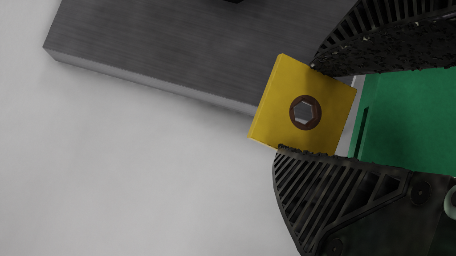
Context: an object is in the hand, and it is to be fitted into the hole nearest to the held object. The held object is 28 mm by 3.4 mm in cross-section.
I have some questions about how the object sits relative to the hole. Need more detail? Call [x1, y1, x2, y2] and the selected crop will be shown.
[240, 20, 420, 200]
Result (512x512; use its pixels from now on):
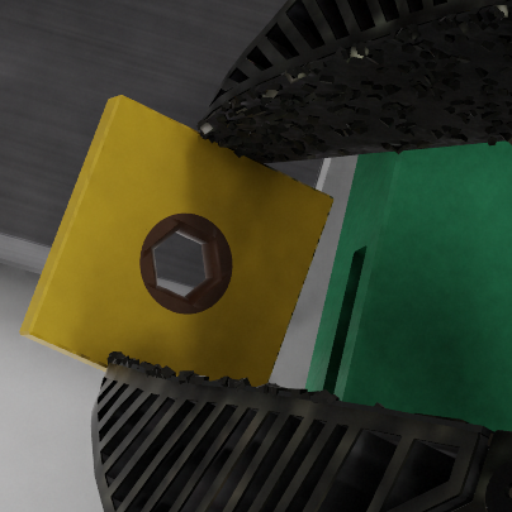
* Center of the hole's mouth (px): (334, 364)
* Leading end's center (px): (287, 314)
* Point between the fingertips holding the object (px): (151, 253)
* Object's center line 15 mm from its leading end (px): (172, 260)
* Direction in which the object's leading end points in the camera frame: [0.88, 0.39, 0.28]
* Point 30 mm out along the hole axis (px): (88, 287)
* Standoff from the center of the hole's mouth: 9 mm
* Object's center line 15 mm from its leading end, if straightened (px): (161, 274)
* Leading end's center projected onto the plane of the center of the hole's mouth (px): (360, 337)
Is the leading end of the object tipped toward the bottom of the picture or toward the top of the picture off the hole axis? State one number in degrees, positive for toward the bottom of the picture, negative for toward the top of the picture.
+7
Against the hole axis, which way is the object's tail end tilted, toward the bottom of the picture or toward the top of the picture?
Up
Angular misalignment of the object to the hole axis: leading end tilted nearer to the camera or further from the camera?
Further
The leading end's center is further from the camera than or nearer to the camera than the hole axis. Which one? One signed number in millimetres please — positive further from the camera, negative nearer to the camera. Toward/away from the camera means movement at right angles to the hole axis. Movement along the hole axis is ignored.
-6
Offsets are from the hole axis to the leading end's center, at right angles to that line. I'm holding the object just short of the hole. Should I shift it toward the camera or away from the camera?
I should shift it away from the camera.
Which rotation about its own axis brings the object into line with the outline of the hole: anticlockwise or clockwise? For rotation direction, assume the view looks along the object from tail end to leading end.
Anticlockwise
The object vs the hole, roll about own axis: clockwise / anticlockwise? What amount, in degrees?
6° clockwise
